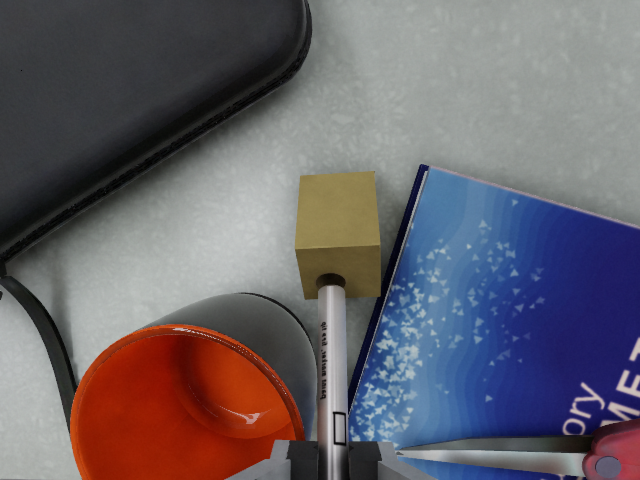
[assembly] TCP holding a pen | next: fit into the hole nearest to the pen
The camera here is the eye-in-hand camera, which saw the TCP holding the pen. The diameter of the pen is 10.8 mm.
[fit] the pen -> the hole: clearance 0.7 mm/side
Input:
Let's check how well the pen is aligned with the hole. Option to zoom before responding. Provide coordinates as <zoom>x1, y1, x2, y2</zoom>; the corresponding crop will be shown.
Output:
<zoom>280, 240, 410, 370</zoom>
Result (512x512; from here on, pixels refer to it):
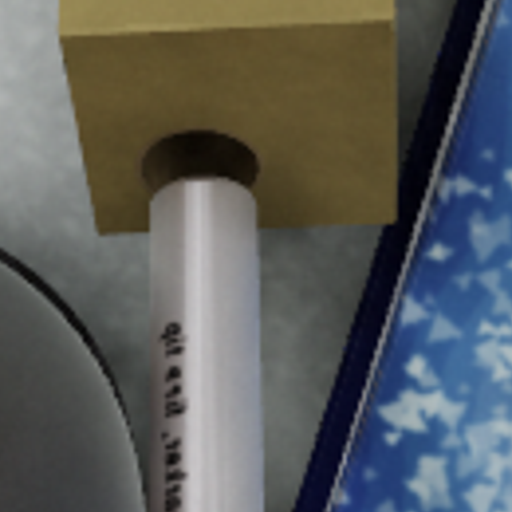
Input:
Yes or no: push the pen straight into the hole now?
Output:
No. Tilt the pen's tail end 10° toward the viewer, pivoting on its leading end. Then guide it straight in.
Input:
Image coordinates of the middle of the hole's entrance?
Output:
(199, 168)
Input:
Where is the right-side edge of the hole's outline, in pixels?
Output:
(258, 168)
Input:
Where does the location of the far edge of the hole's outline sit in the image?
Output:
(199, 204)
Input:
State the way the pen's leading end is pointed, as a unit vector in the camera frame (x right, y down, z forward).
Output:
[0.01, -0.83, 0.55]
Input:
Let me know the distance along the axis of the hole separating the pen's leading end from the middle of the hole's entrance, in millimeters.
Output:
3.4
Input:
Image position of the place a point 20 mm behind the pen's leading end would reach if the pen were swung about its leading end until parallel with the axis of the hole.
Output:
(202, 364)
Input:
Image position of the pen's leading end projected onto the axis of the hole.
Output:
(199, 194)
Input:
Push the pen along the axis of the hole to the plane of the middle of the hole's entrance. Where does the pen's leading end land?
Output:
(203, 170)
